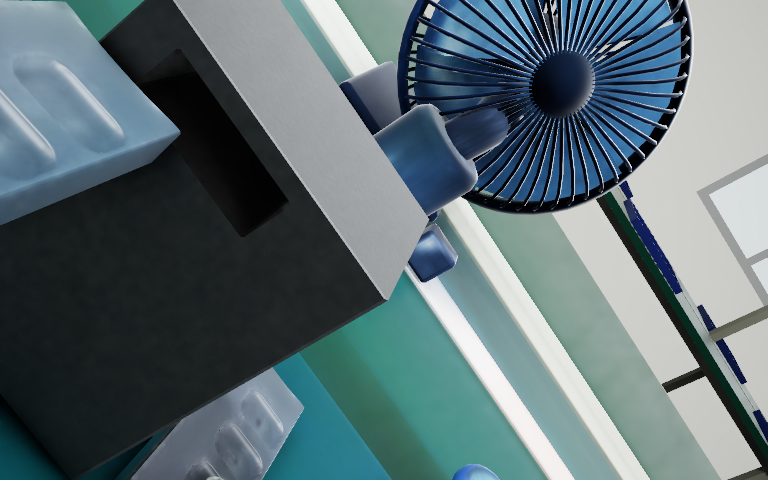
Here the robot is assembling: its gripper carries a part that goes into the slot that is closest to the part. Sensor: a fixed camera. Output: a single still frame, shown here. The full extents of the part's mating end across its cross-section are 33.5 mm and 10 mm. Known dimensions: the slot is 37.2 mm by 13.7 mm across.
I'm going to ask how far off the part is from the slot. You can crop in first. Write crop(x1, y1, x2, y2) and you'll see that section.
crop(0, 0, 400, 400)
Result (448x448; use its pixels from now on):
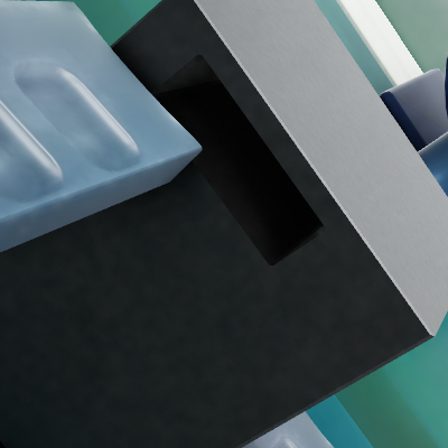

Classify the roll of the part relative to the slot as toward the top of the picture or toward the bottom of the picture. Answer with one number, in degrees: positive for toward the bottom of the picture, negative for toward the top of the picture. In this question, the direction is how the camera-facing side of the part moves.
-6

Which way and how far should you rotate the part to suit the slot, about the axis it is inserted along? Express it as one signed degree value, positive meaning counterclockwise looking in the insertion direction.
-6°

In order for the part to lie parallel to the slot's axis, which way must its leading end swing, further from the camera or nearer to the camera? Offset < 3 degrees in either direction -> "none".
none

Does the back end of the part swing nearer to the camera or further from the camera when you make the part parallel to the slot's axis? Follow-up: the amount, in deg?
Further, 2 degrees

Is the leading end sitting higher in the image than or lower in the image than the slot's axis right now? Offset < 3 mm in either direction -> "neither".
Higher

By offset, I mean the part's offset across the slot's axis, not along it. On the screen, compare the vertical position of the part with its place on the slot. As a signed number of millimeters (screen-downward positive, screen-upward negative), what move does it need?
+17.5 mm

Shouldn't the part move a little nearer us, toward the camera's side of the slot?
Yes

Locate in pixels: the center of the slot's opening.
(236, 163)

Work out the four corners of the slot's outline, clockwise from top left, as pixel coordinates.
(146, 97), (200, 52), (326, 229), (270, 267)

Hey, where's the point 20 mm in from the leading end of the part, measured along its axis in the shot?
(53, 106)

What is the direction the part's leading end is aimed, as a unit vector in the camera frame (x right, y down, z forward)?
[0.17, -0.30, 0.94]

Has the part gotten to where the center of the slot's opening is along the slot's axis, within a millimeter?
Yes

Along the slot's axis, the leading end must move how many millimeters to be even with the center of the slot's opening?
0.6 mm

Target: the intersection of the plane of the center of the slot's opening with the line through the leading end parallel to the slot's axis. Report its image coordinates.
(124, 93)

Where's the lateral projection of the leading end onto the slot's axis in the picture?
(235, 164)

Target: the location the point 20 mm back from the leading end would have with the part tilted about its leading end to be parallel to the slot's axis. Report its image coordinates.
(49, 108)
